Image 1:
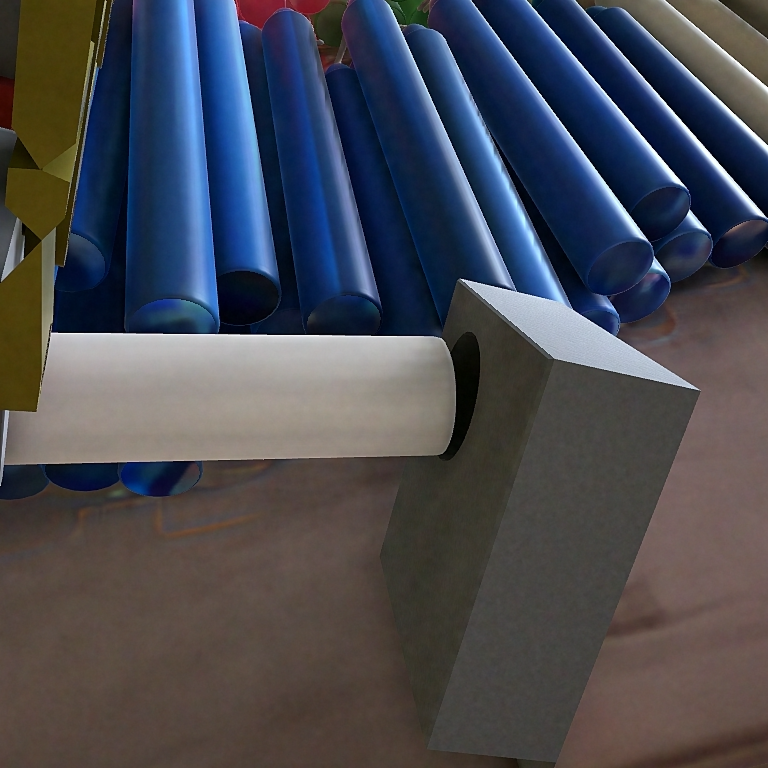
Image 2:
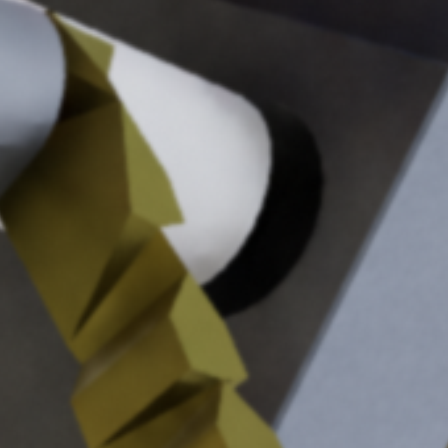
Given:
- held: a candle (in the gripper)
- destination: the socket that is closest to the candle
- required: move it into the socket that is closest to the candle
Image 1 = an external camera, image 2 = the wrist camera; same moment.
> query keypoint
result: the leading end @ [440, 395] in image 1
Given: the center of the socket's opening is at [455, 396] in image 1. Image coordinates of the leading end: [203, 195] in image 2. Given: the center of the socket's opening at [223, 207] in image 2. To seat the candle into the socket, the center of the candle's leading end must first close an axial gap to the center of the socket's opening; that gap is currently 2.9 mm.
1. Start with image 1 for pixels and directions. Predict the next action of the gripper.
Tilt the candle's back end 11 degrees up in the image, pivoting on its leading end. Then guide it straight in.
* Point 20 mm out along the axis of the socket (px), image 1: [357, 376]
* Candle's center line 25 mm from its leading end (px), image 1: [314, 396]
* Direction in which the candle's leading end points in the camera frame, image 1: [0.98, 0.00, 0.20]
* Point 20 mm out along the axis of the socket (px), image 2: [97, 142]
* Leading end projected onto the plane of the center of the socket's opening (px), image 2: [220, 204]
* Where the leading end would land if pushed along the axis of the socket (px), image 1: [454, 398]
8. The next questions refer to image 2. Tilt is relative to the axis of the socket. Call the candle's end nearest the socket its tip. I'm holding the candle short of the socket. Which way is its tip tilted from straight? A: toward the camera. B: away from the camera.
A
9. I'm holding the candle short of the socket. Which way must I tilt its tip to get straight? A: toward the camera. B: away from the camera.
B
